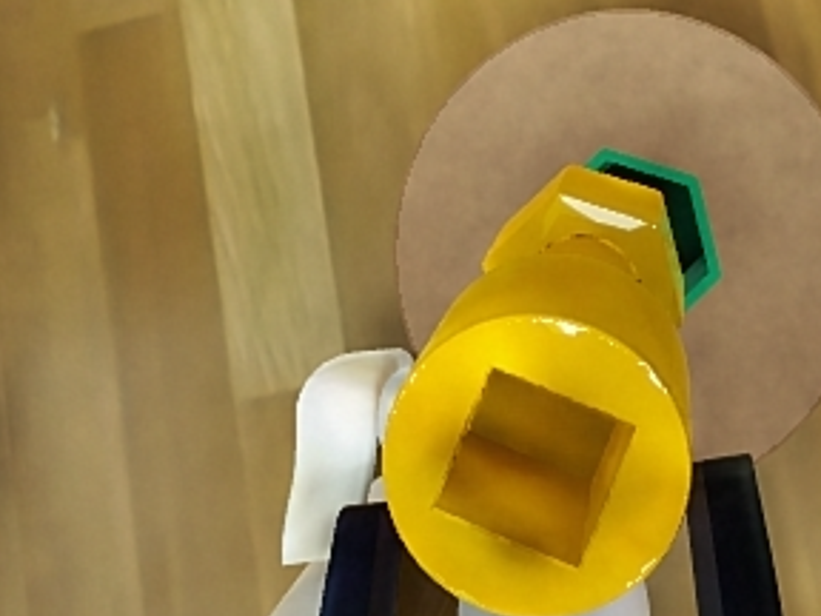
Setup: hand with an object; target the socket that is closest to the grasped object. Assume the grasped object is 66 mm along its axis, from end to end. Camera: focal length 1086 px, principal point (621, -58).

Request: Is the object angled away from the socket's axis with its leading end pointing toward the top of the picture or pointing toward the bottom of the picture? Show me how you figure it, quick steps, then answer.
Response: Leading end at (592, 254)
50 mm back along its center line: (556, 395)
If it were straight, that would be at (541, 314)
The difference has a component of 83.0 px toward the bottom of the picture
At about 9.79 px/mm, that's 83.0 / 9.79 = 8.5 mm
Its tail end leans asin(8.5 / 50) = 10° that way, so its leading end points toward the top of the picture
Answer: up
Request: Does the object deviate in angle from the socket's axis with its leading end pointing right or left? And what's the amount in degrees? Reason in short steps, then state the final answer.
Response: Leading end at (592, 254)
50 mm back along its center line: (556, 395)
If it were straight, that would be at (541, 314)
The difference has a component of 14.4 px right
At about 9.27 px/mm, that's 14.4 / 9.27 = 1.6 mm
Its tail end leans asin(1.6 / 50) = 2° that way, so its leading end points left
Answer: 2 degrees left
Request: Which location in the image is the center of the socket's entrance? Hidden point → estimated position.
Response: (625, 246)
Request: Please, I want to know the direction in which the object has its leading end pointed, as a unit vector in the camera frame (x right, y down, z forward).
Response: [0.05, -0.01, 1.00]
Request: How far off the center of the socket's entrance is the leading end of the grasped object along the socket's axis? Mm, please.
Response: Unclear from nearly end-on: about 8 to 29 mm. A look from the side would help.
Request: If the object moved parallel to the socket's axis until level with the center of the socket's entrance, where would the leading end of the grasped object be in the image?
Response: (609, 235)
